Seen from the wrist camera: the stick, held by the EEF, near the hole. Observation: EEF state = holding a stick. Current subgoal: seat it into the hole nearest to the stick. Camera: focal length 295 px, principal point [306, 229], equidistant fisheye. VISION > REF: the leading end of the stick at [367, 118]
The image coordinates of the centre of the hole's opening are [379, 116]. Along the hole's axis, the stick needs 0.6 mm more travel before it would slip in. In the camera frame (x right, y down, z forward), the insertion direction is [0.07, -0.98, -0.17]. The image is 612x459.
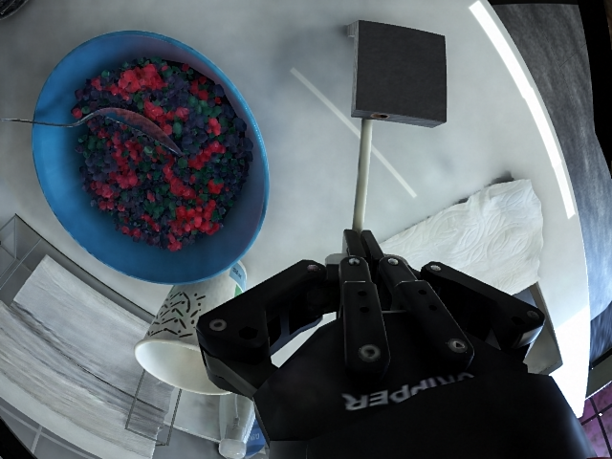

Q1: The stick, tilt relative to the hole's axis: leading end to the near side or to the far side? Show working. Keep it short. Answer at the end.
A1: If it were straight, the stick would be seen about 77° from end-on
It's seen about 91° from end-on
Its rear end leans 91 - 77 = 14° to the far side, so its leading end points to the near side
=> Near side
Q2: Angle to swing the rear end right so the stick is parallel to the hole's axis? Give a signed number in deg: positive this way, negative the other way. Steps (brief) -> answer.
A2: Leading end at [367, 118]
50 mm back along its center line: [359, 211]
If it were straight, that would be at [360, 216]
The difference has a component of 1.9 px left
At about 1.89 px/mm, that's 1.9 / 1.89 = 1.0 mm
Its rear end leans asin(1.0 / 50) = 1° that way, so its leading end points right
=> 1
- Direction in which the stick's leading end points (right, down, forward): [0.03, -0.92, -0.40]
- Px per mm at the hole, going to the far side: 0.5
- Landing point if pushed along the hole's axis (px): [367, 117]
